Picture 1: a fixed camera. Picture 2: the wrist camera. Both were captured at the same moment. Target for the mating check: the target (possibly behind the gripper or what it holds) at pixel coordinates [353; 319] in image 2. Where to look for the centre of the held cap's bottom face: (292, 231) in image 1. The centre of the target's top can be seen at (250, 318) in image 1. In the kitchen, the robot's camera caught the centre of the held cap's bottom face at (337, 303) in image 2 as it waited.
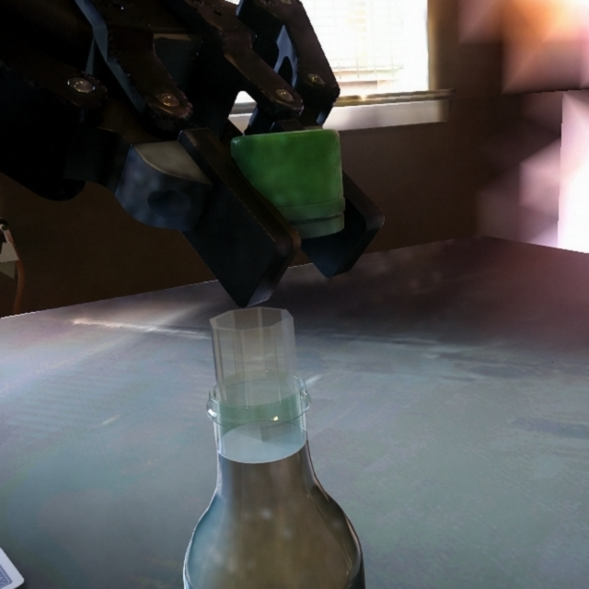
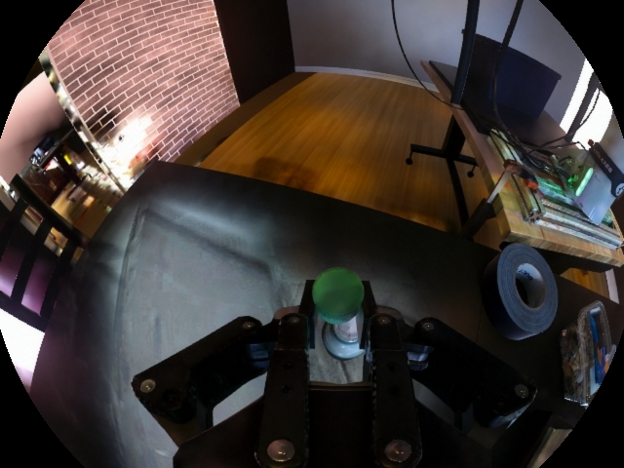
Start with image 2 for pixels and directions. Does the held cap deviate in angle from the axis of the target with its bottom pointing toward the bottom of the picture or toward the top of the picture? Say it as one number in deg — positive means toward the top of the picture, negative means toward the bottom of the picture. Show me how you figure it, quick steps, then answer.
Bottom at (337, 303)
20 mm back along its center line: (338, 292)
If it were straight, that would be at (337, 292)
The difference has a component of 0.1 px toward the bottom of the picture
At about 1.94 px/mm, that's 0.1 / 1.94 = 0.1 mm
Its tail end leans asin(0.1 / 20) = 0° that way
Answer: 0

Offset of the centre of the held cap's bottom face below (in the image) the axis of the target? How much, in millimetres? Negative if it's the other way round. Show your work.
Bottom at (337, 303), target at (353, 319)
Gap along the axis ≈ 19.7 mm
Pushed straight on, it lands at (336, 311)
Its miss has a component of 9.2 px toward the top of the picture
Scale that way ≈ 1.49 px/mm
Offset = 9.2 / 1.49 = 6.2 mm
Answer: -6.2

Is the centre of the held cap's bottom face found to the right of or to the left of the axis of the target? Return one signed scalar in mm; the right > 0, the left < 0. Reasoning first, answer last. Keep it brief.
Bottom at (337, 303), target at (353, 319)
Gap along the axis ≈ 19.7 mm
Pushed straight on, it lands at (336, 311)
Its miss has a component of 16.0 px to the left
Scale that way ≈ 1.55 px/mm
Offset = 16.0 / 1.55 = 10.3 mm
Answer: -10.3

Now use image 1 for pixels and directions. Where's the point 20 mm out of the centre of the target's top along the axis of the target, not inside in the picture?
(243, 236)

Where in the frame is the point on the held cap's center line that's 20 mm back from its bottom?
(285, 145)

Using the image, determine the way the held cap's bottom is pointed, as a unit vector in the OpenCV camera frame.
[0.08, 0.96, 0.26]

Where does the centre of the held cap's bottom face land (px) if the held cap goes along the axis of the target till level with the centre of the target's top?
(298, 310)
